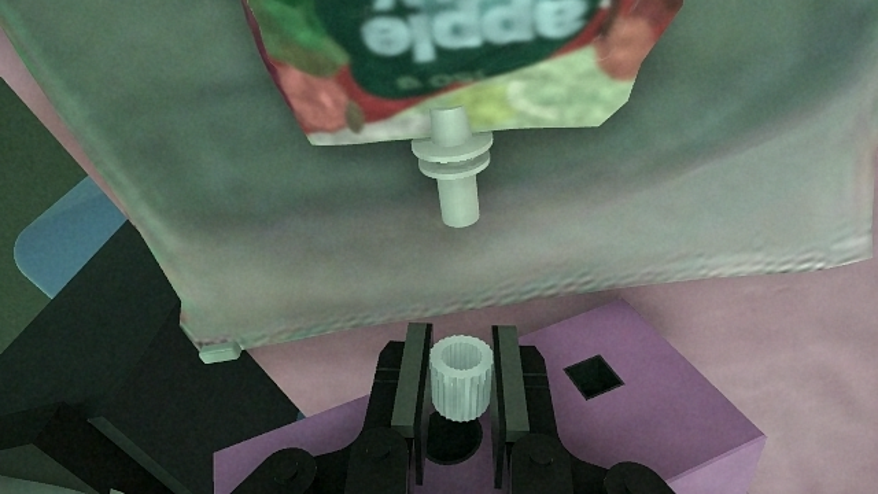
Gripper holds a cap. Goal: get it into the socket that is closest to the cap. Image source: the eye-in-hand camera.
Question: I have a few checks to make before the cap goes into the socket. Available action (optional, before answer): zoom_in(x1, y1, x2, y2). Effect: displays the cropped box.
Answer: zoom_in(430, 324, 600, 494)
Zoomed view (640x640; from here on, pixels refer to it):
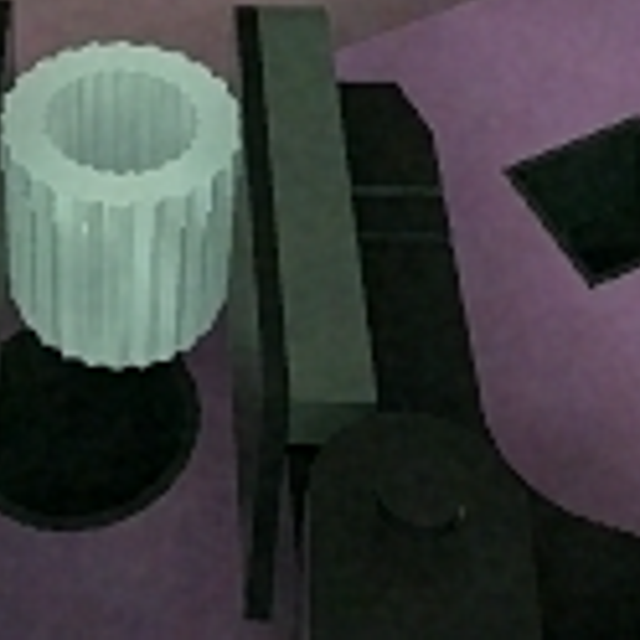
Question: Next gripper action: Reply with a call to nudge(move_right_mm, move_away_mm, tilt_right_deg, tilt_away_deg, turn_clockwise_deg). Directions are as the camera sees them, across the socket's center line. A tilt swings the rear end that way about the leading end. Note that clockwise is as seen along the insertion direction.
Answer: nudge(-4.9, 1.0, -8, -5, 0)
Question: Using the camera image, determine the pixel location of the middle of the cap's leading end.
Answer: (117, 297)
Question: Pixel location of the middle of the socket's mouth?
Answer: (76, 417)
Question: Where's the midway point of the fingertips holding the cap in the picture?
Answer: (119, 155)
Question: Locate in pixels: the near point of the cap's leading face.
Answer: (136, 379)
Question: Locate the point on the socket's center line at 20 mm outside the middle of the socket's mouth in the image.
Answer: (42, 254)
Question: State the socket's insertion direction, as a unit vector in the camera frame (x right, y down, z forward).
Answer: [0.14, 0.80, 0.58]
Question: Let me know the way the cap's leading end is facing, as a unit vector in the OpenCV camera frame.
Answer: [0.01, 0.87, 0.49]
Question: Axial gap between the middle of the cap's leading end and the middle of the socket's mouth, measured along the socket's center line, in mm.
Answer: 15 mm
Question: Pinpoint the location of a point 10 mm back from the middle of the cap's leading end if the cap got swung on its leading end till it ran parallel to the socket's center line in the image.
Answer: (101, 209)
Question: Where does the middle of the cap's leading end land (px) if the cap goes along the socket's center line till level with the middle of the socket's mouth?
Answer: (139, 415)
